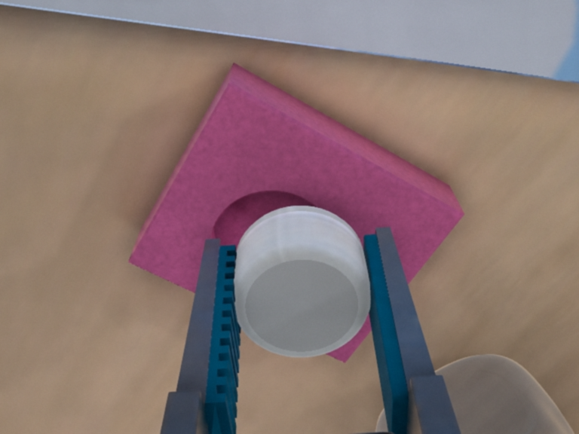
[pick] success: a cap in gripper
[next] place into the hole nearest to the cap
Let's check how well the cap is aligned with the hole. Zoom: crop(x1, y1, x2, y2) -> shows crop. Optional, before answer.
crop(160, 90, 440, 370)
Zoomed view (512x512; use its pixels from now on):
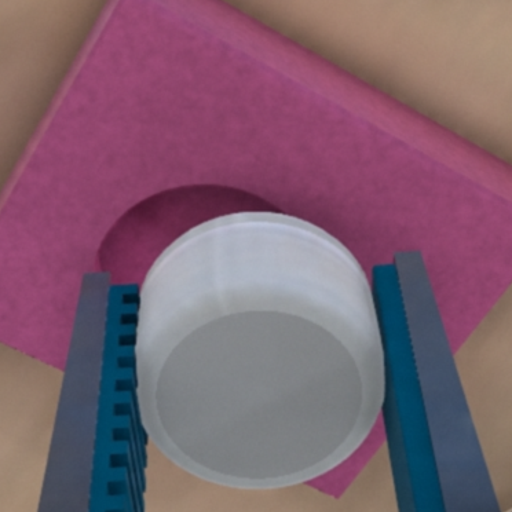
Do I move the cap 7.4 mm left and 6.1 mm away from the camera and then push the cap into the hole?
Yes. It's already straight, so go ahead.
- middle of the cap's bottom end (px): [254, 306]
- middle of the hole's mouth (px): [204, 285]
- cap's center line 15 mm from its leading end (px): [257, 367]
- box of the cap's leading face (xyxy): [143, 206, 366, 396]
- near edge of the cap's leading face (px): [254, 206]
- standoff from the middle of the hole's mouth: 16.3 mm
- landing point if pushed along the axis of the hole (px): [252, 250]
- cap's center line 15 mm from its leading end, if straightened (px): [257, 366]
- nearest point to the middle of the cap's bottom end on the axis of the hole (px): [203, 343]
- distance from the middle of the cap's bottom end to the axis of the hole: 9.6 mm
